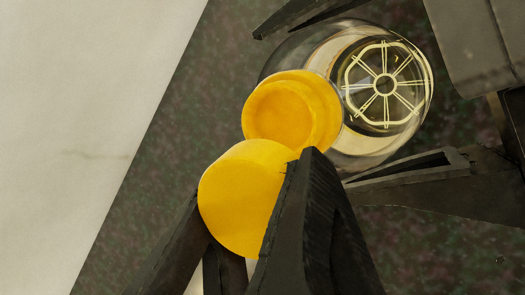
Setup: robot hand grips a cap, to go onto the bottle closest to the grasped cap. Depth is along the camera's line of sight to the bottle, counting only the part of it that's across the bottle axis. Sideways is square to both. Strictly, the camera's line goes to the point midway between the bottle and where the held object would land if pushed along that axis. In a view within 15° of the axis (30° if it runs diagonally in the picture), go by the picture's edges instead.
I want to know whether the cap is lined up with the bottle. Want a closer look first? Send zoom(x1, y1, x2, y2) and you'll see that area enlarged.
zoom(130, 25, 400, 295)
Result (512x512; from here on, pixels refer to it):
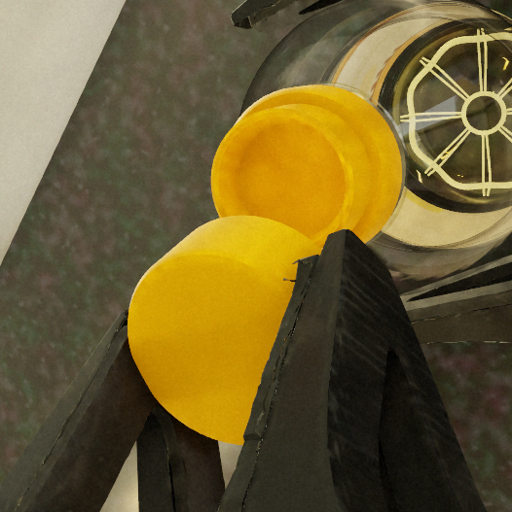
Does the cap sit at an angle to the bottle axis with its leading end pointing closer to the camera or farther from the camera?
closer
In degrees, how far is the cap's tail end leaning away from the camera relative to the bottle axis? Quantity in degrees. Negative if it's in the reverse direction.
+6.9
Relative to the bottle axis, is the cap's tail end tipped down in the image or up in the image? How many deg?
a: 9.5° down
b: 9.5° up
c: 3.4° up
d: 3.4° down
a
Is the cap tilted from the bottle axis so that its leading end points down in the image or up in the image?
up
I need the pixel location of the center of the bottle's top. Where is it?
(279,185)
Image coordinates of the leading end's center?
(258,311)
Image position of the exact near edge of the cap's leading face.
(343,275)
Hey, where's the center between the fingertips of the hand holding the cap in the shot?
(246,299)
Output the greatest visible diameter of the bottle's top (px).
153
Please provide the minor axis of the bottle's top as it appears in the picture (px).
141
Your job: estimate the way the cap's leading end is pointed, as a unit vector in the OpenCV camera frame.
[0.39, -0.36, 0.85]
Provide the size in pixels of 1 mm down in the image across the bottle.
6.1
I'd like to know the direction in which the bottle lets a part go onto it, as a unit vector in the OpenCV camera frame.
[0.37, -0.17, 0.91]
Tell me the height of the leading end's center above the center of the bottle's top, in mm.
21
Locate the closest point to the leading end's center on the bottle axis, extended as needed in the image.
(227,202)
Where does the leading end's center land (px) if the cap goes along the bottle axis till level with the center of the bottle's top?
(305,278)
